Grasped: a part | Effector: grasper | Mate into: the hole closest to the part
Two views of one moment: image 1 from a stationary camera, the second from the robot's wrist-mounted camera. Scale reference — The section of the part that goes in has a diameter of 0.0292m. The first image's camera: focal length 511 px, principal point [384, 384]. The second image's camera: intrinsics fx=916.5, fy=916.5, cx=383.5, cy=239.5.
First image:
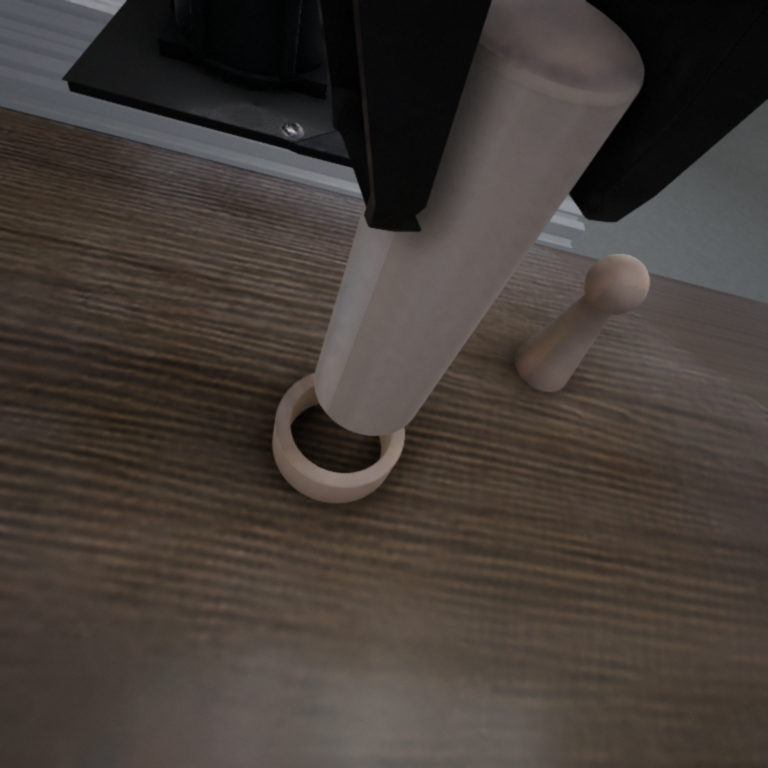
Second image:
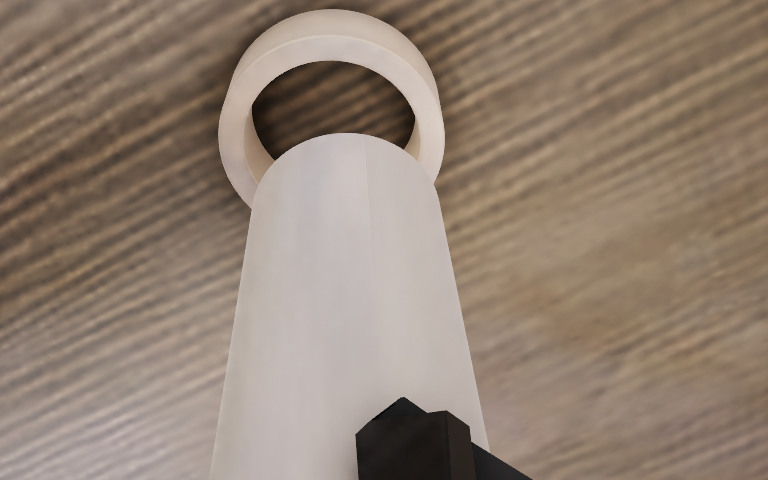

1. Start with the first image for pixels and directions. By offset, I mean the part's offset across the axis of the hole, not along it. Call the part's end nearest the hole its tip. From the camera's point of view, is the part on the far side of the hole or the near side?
The near side
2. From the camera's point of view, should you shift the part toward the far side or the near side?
The far side
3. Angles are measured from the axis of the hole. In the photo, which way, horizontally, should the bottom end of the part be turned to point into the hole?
Right
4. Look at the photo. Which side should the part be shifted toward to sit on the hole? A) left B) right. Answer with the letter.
A
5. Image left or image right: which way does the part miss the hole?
Image right
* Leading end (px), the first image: [368, 386]
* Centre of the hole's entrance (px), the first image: [342, 424]
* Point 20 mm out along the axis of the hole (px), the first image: [354, 391]
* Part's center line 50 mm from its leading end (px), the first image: [432, 251]
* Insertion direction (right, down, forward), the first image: [-0.24, 0.52, 0.82]
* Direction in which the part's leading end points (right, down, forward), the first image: [-0.26, 0.51, 0.82]
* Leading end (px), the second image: [346, 218]
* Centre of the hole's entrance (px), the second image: [331, 145]
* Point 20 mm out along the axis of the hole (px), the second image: [328, 200]
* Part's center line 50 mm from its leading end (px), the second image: [350, 445]
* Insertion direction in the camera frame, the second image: [-0.02, -0.53, 0.85]
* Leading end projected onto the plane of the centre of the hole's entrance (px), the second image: [348, 144]
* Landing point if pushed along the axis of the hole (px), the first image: [350, 429]
